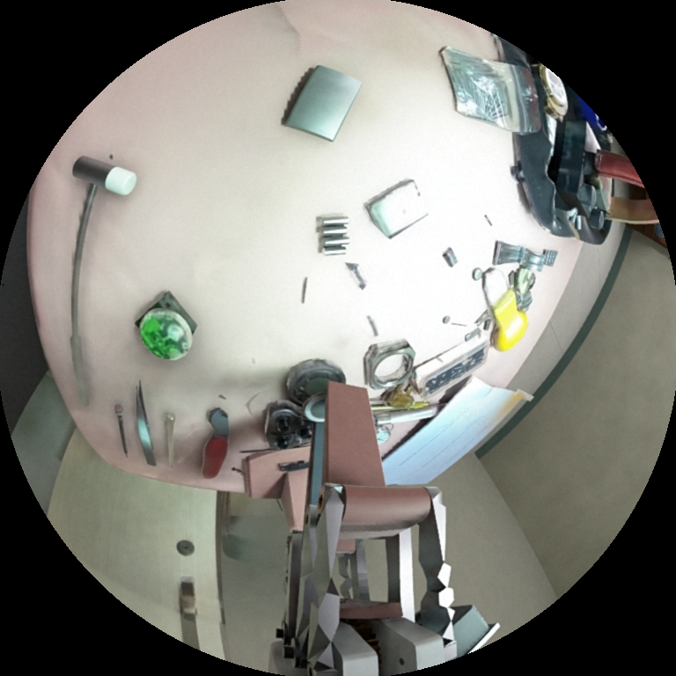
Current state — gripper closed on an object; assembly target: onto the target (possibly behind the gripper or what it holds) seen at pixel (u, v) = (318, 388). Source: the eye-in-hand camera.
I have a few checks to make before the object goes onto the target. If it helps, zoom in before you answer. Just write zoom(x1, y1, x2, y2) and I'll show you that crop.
zoom(260, 320, 390, 450)
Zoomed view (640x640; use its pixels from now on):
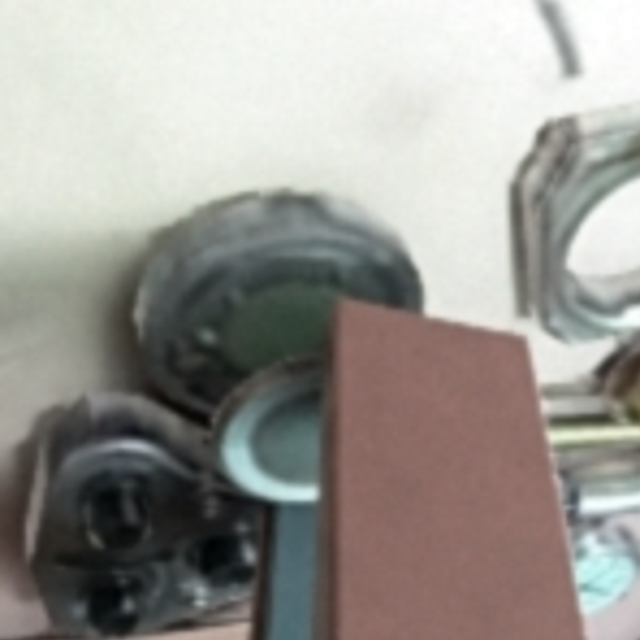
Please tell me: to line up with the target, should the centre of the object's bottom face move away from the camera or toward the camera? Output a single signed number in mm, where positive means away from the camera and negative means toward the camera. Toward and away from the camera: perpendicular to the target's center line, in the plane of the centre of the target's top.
-4.2
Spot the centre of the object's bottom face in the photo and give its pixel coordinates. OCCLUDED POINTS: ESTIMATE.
(316, 420)
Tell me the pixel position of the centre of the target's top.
(288, 336)
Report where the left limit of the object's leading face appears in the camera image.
(211, 447)
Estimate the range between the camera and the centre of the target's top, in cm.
13.2 cm
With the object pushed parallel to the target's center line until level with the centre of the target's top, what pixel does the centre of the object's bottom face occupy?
(297, 358)
